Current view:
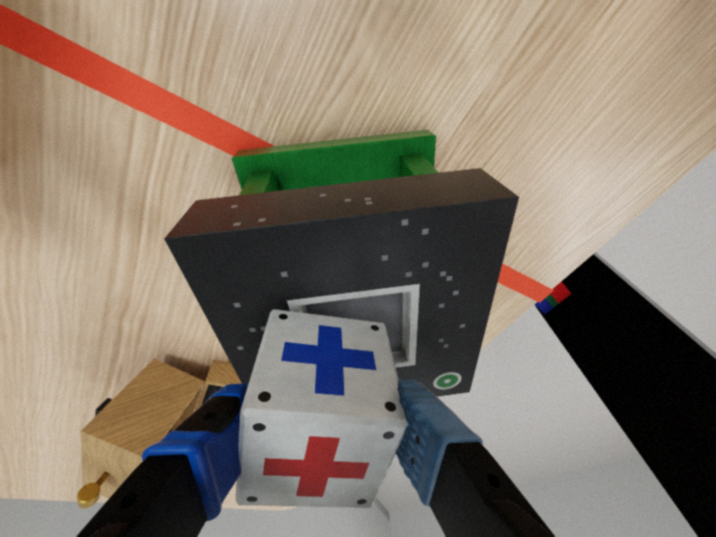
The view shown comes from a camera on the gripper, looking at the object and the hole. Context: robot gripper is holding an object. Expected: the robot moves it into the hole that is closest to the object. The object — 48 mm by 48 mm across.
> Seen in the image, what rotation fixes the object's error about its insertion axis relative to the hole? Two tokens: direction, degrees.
anticlockwise 17
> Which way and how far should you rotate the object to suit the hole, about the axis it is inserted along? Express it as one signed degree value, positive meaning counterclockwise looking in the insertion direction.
+17°
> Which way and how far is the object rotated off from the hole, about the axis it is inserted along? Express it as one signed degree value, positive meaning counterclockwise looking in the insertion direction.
-17°
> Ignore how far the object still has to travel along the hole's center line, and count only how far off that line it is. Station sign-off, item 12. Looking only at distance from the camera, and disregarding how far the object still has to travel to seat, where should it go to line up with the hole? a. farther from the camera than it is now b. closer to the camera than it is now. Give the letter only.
a
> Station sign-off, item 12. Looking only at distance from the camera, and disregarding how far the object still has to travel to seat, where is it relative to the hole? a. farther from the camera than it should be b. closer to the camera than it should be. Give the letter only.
b
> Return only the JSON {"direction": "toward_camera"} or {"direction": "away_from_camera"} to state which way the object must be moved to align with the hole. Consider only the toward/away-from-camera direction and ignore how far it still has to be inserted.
{"direction": "away_from_camera"}
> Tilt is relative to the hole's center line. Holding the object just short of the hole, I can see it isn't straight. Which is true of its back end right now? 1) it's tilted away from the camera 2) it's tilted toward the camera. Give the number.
2
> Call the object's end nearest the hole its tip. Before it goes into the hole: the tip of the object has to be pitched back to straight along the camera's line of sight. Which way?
Toward the lens
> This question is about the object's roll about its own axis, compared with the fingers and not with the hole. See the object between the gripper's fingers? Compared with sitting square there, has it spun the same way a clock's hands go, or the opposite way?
It has spun the same way as a clock's hands, by 9°.
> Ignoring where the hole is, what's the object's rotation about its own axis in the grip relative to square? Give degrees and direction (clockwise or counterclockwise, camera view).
9° clockwise
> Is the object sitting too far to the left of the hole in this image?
Yes
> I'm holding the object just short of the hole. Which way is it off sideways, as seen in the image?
Left.
